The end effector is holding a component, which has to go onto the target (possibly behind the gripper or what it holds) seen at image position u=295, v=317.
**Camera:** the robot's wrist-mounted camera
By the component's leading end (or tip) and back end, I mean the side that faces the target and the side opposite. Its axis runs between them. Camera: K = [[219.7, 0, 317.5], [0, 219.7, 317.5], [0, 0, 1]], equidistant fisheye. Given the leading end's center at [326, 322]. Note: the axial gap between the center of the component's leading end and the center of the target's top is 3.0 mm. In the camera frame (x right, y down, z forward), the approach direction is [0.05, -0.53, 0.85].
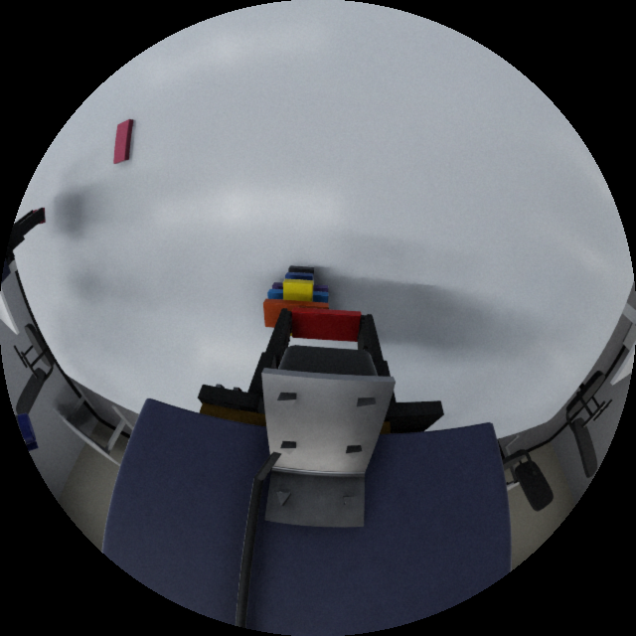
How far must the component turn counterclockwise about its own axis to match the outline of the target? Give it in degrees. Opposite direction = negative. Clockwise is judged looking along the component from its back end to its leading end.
-1
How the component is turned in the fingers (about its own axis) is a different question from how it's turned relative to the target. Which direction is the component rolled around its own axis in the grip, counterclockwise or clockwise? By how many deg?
1 degree counterclockwise
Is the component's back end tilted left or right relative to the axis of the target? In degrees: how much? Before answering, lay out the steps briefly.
Leading end at [326, 322]
10 mm back along its center line: [325, 330]
If it were straight, that would be at [325, 331]
The difference has a component of 0.1 px left
At about 1.65 px/mm, that's 0.1 / 1.65 = 0.1 mm
Its back end leans asin(0.1 / 10) = 1° that way, so its leading end points right
Final answer: 1 degree left
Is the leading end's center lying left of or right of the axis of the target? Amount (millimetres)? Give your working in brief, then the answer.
Leading end at [326, 322], target at [295, 317]
Gap along the axis ≈ 3.0 mm
Pushed straight on, it lands at [326, 319]
Its miss has a component of 31.2 px right
Scale that way ≈ 1.52 px/mm
Offset = 31.2 / 1.52 = 20.5 mm
Final answer: 20.5 mm right
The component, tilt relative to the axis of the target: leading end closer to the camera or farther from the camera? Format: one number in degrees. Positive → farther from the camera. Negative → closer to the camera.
1
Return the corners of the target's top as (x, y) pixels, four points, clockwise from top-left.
[262, 302], [329, 307], [326, 332], [264, 327]
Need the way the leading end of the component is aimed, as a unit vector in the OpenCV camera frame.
[0.06, -0.51, 0.86]
